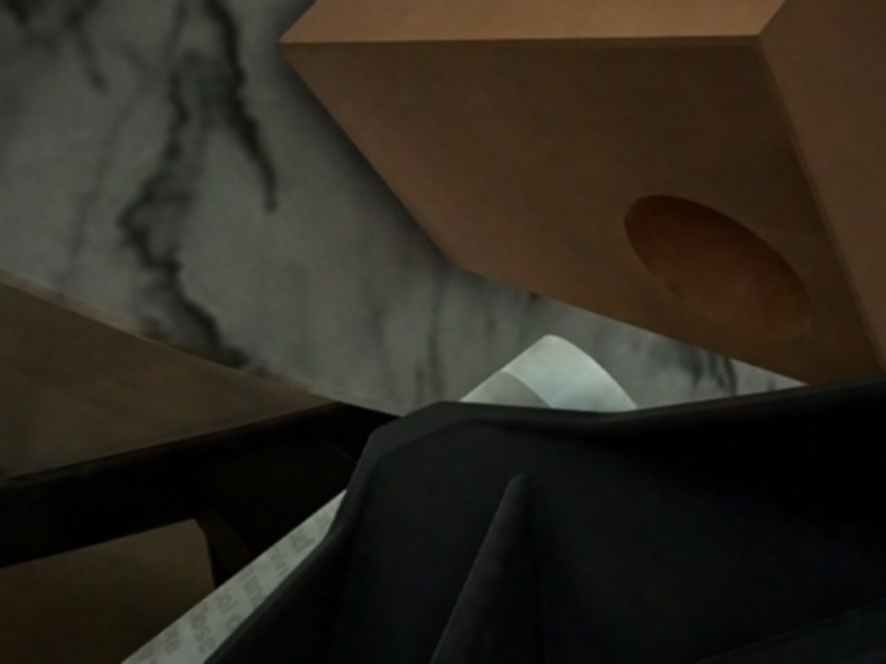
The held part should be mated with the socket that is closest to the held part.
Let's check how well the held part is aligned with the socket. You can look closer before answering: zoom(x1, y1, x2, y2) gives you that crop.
zoom(360, 130, 870, 640)
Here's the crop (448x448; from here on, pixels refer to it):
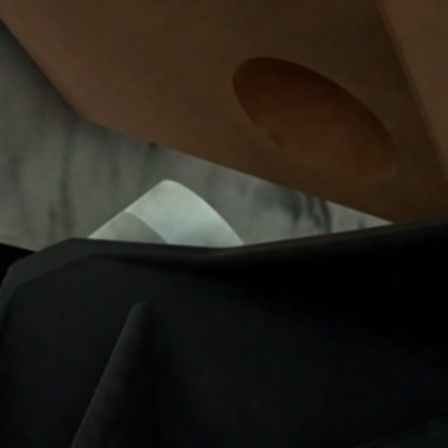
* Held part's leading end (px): [213, 246]
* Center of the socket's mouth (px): [310, 122]
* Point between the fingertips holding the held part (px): [88, 315]
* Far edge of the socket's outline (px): [287, 152]
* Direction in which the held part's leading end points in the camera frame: [0.79, -0.59, 0.20]
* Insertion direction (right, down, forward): [0.62, -0.75, 0.21]
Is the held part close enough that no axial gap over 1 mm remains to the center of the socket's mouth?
No
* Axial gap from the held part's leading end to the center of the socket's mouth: 25.2 mm
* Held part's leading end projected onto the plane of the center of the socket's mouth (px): [297, 136]
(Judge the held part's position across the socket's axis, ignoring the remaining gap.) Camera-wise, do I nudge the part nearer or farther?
nearer
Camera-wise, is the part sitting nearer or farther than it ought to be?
farther
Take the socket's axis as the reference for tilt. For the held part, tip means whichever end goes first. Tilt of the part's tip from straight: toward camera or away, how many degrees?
Away, 2°
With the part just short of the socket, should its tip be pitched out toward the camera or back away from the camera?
Out toward the camera
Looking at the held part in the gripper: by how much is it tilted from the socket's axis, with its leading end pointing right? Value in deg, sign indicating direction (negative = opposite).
13
